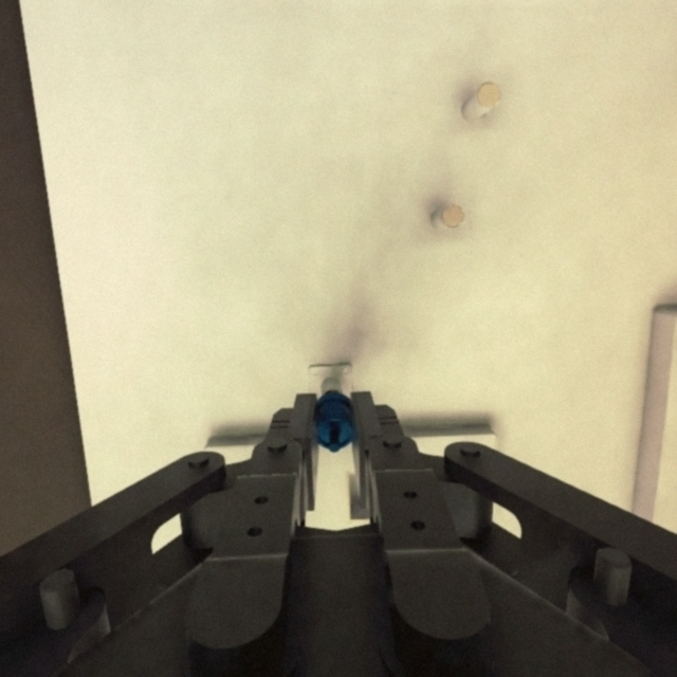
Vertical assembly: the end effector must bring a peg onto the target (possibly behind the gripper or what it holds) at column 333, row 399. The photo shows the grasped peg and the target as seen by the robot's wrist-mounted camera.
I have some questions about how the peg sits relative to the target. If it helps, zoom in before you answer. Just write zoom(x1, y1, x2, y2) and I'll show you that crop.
zoom(290, 350, 400, 460)
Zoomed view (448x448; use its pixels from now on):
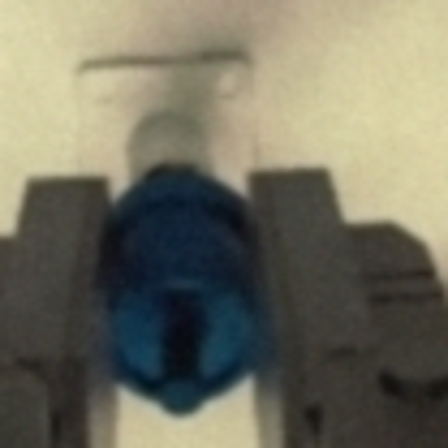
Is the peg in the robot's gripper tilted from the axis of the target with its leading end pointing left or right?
Right
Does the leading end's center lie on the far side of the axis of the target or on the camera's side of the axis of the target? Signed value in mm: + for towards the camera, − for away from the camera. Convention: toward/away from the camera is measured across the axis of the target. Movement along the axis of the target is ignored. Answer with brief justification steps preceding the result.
Leading end at [181, 234], target at [175, 202]
Gap along the axis ≈ 3.1 mm
Pushed straight on, it lands at [180, 222]
Its miss has a component of 20.9 px away from the camera
Scale that way ≈ 10.61 px/mm
Offset = 20.9 / 10.61 = 2.0 mm
Answer: -2.0
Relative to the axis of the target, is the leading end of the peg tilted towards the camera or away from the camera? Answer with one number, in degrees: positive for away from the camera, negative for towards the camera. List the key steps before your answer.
If it were straight, the peg would be seen about 20° from end-on
It's seen about 36° from end-on
Its rear end leans 36 - 20 = 16° away from the camera, so its leading end points towards the camera
Answer: -16
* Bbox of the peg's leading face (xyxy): [101, 169, 260, 297]
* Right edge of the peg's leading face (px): [261, 228]
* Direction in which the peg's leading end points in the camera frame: [-0.02, -0.46, 0.89]
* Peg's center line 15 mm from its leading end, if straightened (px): [187, 297]
